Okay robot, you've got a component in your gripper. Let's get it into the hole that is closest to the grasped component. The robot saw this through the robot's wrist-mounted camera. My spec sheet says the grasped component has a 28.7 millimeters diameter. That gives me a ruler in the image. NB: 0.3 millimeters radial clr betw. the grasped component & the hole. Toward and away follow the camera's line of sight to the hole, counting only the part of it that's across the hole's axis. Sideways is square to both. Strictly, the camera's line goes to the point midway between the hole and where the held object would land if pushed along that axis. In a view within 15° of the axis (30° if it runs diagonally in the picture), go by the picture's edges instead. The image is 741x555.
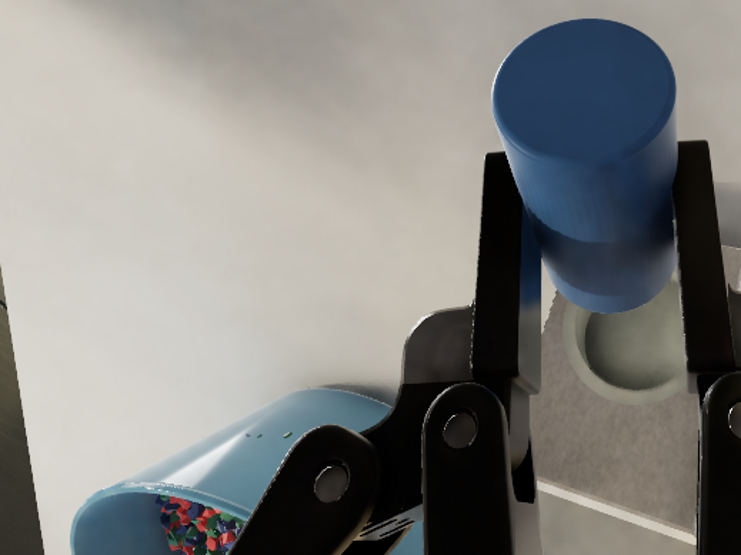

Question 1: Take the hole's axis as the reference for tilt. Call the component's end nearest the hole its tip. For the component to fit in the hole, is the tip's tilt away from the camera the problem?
Yes
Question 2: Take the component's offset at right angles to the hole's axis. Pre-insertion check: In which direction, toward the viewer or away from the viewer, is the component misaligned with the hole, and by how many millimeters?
Away from the viewer, 7.1 mm
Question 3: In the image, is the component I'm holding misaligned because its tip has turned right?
No
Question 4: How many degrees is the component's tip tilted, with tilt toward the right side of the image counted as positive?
-6°
